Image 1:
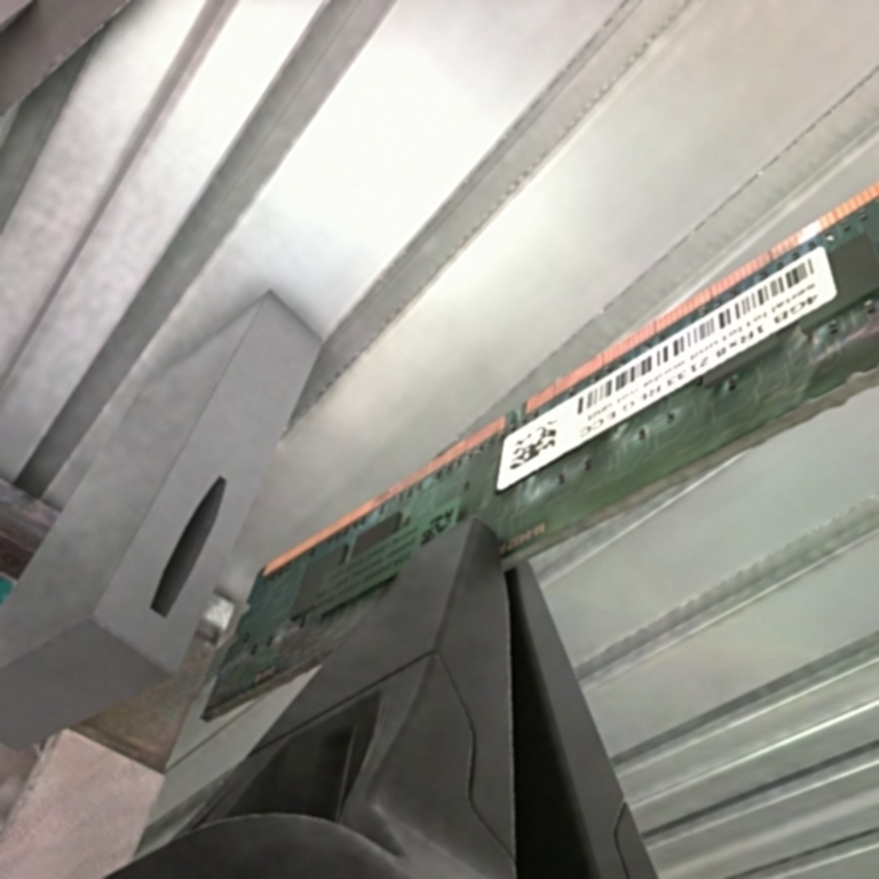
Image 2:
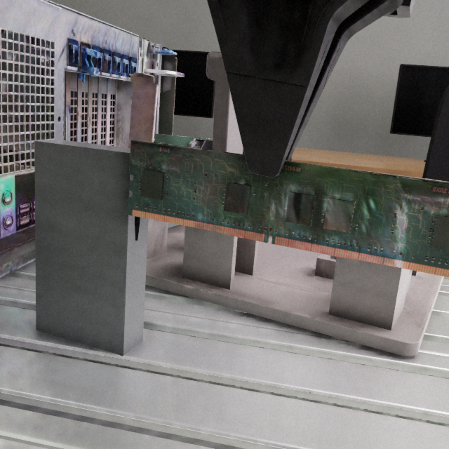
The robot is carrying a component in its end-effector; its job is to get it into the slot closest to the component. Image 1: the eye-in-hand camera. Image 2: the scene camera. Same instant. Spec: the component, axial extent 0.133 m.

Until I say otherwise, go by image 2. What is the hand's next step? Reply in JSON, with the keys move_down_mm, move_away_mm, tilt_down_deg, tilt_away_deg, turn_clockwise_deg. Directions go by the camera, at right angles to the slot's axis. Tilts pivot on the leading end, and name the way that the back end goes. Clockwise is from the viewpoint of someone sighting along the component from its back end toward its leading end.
{"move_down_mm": 11.1, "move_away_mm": 15.7, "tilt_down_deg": -1, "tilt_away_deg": -2, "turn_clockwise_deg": 0}
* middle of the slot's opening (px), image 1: (192, 540)
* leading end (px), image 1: (234, 641)
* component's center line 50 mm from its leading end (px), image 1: (449, 518)
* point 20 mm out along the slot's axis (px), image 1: (265, 496)
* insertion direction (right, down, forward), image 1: [-0.73, 0.41, 0.54]
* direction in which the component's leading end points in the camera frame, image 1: [-0.71, 0.45, 0.54]
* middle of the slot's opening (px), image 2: (138, 205)
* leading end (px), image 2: (129, 177)
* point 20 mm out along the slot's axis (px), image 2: (178, 212)
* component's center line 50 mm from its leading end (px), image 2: (246, 196)
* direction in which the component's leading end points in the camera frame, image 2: [-0.93, -0.17, 0.32]
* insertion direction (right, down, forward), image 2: [-0.92, -0.16, 0.36]
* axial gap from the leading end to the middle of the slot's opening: 3.5 mm
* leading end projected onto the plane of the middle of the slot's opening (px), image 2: (122, 176)
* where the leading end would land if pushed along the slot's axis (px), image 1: (221, 647)
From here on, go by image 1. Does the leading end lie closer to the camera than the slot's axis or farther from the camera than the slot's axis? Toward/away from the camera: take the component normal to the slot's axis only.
closer
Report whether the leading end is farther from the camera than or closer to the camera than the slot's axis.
closer
